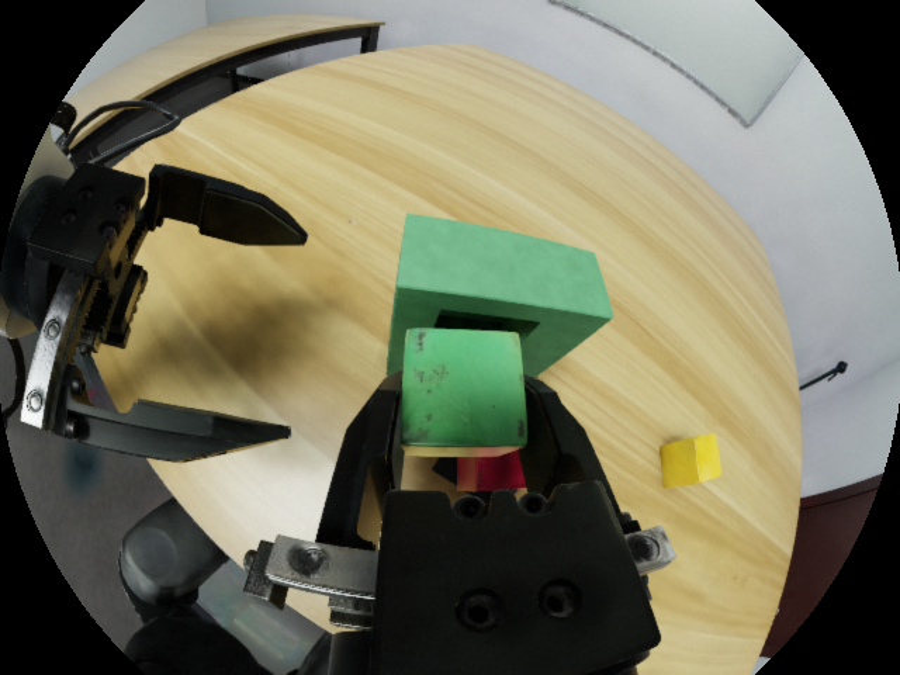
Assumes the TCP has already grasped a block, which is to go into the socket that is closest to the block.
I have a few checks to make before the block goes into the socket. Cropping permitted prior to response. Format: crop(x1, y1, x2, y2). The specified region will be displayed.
crop(270, 210, 560, 500)
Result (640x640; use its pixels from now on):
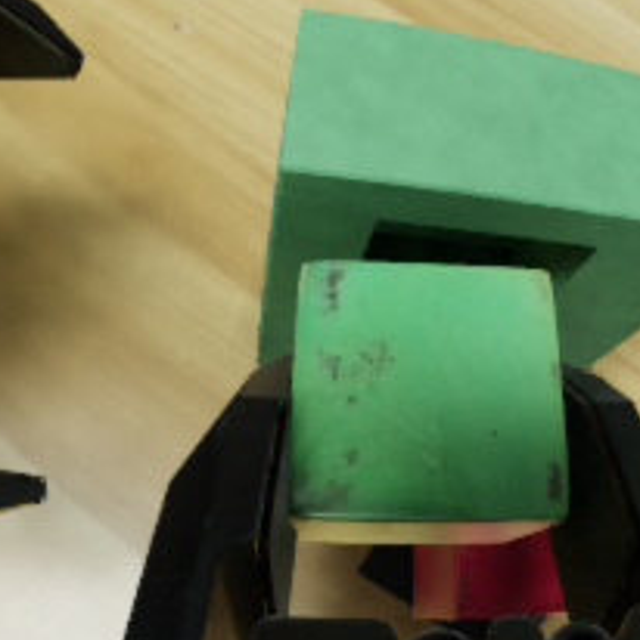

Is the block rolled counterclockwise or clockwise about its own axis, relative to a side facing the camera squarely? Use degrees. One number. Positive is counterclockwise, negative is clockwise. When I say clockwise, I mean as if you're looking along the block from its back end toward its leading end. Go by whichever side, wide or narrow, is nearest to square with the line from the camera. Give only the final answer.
-6.8

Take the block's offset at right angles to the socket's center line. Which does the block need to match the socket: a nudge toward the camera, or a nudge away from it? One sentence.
It needs a nudge away from the camera.

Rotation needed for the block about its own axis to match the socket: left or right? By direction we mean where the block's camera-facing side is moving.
Right

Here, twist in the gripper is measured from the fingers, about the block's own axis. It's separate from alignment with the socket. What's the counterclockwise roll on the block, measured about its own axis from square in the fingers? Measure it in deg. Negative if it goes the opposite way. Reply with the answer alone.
-1.5
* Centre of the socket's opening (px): x=459, y=284
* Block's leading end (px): x=414, y=312
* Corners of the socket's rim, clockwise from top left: x=376, y=219, x=600, y=247, x=518, y=331, x=339, y=315
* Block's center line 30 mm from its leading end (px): x=416, y=479
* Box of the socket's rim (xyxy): [339, 219, 600, 331]
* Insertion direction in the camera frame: [0.00, -0.90, 0.44]
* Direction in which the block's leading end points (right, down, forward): [0.00, -0.90, 0.44]

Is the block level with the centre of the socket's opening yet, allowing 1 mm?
No
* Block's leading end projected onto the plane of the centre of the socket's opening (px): x=414, y=244
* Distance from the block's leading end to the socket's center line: 20.0 mm
